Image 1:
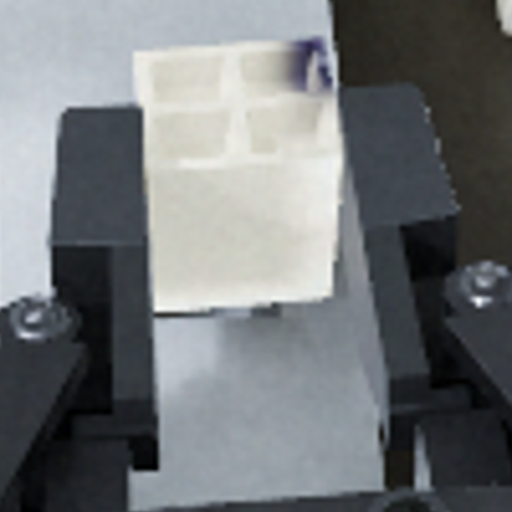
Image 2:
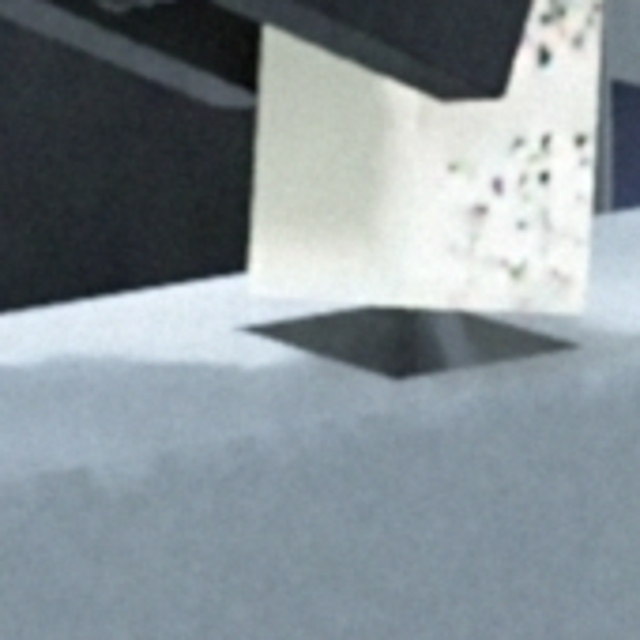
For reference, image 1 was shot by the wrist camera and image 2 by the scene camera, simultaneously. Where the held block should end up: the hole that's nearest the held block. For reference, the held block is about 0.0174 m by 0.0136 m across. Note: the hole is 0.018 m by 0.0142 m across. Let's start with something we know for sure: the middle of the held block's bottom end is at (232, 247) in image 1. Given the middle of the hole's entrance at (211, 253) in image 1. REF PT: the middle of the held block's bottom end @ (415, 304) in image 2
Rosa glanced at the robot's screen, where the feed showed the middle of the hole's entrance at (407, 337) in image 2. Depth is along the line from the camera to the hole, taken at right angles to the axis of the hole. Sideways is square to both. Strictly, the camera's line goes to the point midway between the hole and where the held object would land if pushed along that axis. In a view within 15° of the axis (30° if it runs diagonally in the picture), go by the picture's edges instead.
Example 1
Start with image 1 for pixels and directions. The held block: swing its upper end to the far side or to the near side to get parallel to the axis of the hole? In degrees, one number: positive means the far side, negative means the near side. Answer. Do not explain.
-6
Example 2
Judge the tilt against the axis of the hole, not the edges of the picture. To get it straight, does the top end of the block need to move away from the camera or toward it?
Toward
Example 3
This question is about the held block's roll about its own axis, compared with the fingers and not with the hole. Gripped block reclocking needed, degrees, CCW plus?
-3°
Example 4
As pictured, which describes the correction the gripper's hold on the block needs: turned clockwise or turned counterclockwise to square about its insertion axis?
It needs to be turned clockwise.
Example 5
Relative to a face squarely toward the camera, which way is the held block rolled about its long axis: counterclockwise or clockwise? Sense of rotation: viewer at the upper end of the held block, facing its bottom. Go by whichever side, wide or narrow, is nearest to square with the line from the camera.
counterclockwise
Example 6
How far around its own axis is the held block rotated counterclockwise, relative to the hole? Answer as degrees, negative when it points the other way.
1
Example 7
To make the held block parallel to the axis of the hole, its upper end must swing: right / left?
right
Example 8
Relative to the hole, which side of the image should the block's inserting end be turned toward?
Left
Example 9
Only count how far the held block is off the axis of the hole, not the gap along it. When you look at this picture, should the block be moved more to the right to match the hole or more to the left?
left
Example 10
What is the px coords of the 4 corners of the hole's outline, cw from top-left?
(117, 188), (294, 188), (307, 316), (124, 319)
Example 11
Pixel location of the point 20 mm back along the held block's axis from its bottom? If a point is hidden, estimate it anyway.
(237, 129)
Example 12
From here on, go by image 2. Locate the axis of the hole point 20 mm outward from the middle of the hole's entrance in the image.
(402, 18)
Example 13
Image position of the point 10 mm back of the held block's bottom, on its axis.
(424, 141)
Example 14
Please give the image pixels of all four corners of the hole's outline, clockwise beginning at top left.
(230, 328), (416, 295), (586, 346), (397, 380)
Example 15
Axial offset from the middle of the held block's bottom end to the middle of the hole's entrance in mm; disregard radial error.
2.5 mm
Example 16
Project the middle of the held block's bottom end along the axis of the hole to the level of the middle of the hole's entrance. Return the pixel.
(416, 342)
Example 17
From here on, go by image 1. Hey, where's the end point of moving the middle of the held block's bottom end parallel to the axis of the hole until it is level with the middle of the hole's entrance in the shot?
(228, 257)
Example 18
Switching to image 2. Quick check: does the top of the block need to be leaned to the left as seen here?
Yes.
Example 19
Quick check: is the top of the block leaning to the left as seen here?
No.
